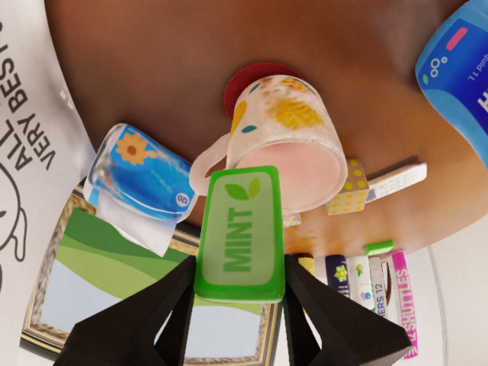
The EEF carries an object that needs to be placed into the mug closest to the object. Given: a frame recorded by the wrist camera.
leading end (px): (246, 176)
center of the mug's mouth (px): (287, 184)
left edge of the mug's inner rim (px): (232, 186)
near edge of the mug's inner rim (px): (291, 142)
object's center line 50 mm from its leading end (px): (243, 242)
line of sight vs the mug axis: 53.0°
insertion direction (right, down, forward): [0.05, -0.79, 0.61]
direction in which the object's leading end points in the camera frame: [0.04, -0.80, 0.60]
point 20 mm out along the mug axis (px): (289, 207)
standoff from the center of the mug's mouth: 0.9 mm
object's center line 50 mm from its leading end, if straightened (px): (242, 242)
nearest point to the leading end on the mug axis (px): (287, 185)
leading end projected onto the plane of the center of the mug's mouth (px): (246, 175)

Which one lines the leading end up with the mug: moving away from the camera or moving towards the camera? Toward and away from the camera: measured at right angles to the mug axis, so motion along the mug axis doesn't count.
away

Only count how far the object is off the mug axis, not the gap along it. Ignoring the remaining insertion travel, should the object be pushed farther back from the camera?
Yes.

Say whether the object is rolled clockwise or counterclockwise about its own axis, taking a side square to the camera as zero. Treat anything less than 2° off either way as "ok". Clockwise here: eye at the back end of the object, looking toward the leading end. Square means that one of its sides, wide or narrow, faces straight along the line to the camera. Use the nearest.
counterclockwise

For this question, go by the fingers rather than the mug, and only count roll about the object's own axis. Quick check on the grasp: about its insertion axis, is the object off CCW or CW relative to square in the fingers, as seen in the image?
CCW

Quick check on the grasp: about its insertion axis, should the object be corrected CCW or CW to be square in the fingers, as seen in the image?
CW
